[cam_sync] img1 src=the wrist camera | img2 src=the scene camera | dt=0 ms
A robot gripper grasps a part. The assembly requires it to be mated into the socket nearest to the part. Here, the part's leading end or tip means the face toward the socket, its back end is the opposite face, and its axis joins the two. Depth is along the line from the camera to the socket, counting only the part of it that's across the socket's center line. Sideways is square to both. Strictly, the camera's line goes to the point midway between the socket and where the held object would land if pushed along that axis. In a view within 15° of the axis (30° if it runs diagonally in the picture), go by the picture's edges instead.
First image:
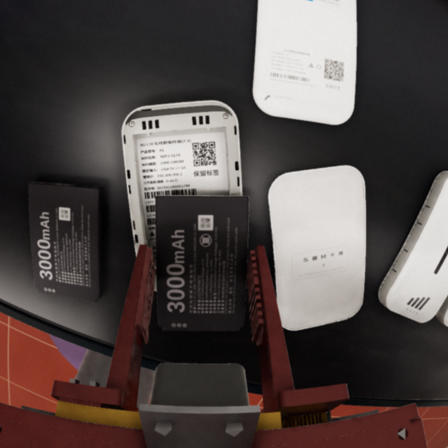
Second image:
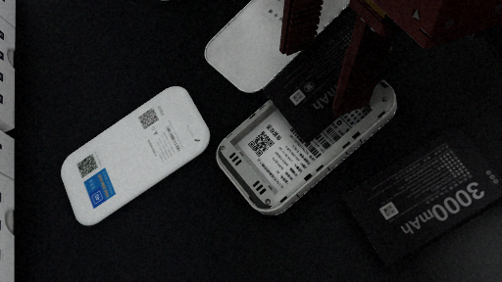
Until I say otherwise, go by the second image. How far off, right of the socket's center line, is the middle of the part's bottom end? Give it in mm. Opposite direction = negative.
31.3

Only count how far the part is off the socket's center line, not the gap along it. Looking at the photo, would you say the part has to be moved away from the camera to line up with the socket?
No

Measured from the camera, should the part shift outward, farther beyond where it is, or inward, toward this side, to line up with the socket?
Inward

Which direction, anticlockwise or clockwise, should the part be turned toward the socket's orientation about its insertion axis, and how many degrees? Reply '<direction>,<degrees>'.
anticlockwise,5

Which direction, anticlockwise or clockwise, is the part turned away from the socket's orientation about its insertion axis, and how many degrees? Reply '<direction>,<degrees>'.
clockwise,5

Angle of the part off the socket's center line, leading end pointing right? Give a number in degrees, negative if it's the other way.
7

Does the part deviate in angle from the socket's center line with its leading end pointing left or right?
Right

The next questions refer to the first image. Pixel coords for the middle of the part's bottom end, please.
(201, 264)

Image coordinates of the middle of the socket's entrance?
(184, 202)

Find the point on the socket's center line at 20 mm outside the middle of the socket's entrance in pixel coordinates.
(182, 211)

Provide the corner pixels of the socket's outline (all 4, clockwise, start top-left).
(131, 134), (227, 125), (234, 266), (147, 271)

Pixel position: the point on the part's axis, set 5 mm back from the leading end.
(201, 267)

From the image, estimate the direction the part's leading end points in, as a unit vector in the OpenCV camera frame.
[0.00, -0.12, 0.99]

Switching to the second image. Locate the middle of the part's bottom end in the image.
(333, 77)

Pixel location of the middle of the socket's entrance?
(300, 125)

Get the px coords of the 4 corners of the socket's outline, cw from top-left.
(228, 141), (323, 59), (376, 107), (274, 195)

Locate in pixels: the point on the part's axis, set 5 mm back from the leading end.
(330, 73)

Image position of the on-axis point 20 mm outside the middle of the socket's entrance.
(289, 109)

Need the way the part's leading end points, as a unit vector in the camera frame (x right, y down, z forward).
[0.46, 0.36, 0.81]

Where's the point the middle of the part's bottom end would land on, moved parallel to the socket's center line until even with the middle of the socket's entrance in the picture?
(336, 81)

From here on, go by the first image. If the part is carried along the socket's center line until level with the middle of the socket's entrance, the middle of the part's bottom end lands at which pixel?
(201, 260)

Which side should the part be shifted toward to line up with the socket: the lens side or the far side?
the lens side

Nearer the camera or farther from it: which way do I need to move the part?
Nearer the camera.
